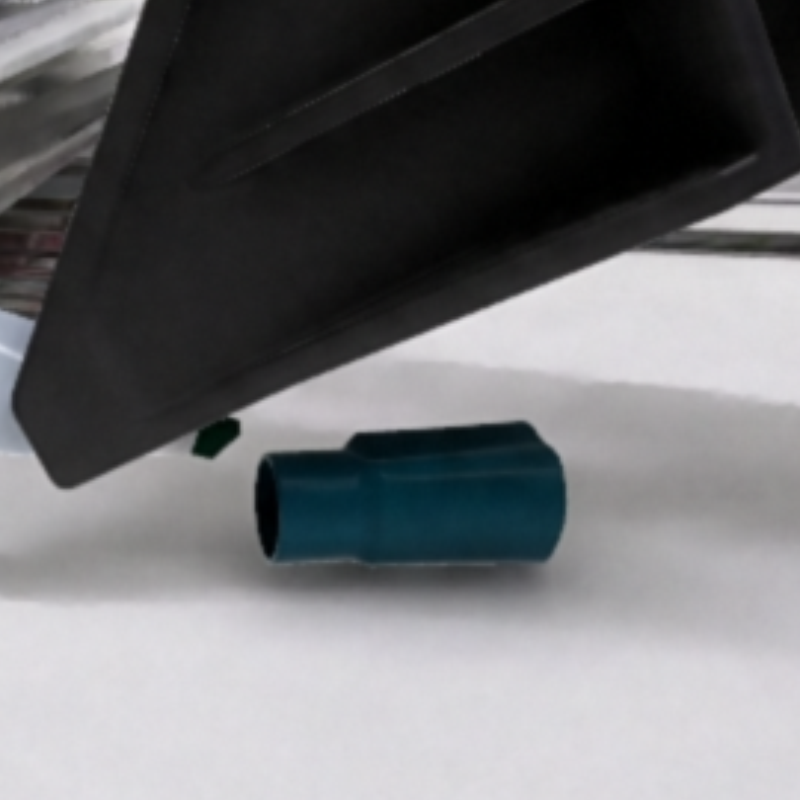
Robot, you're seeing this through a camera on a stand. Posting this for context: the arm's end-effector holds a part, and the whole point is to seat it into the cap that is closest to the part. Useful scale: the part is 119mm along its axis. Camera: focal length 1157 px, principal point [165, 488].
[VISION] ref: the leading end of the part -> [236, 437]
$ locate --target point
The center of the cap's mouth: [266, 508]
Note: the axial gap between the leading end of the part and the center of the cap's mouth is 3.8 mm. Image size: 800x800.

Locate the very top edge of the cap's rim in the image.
[264, 458]

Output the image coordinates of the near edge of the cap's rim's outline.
[278, 510]

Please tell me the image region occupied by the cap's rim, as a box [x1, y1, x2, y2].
[255, 459, 279, 558]

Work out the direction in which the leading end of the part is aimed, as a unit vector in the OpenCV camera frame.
[0.96, 0.23, 0.12]

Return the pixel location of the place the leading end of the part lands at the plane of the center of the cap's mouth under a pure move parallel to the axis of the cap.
[267, 435]

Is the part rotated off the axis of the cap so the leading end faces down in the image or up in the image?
down

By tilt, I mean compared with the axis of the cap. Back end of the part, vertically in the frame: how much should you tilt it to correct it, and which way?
16°, down

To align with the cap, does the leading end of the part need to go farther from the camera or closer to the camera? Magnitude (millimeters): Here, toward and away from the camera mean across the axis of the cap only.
2 mm farther
